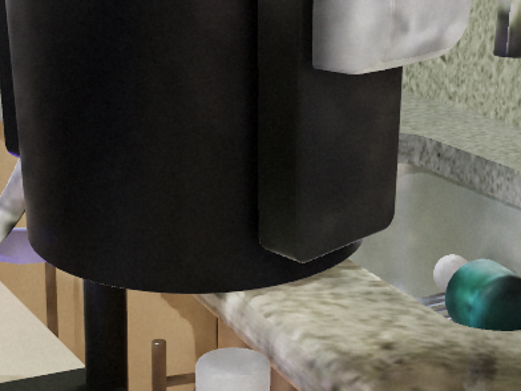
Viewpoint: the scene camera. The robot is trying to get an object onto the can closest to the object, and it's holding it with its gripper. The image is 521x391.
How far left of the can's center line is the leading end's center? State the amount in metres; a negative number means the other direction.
0.0050
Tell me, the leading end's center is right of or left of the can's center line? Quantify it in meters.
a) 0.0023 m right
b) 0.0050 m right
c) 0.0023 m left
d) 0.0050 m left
d
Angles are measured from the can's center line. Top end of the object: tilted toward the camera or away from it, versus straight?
Toward
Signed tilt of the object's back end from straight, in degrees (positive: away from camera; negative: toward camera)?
-7°
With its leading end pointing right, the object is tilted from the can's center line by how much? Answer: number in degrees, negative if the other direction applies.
1
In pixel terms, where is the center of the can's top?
(233, 358)
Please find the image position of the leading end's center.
(202, 224)
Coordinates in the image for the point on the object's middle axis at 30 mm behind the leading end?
(198, 34)
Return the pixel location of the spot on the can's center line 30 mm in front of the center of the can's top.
(235, 178)
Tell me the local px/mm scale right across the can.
6.2
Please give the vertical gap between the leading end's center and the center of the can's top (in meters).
0.0222 m
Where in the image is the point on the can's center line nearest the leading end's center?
(235, 227)
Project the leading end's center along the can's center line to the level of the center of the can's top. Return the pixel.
(201, 356)
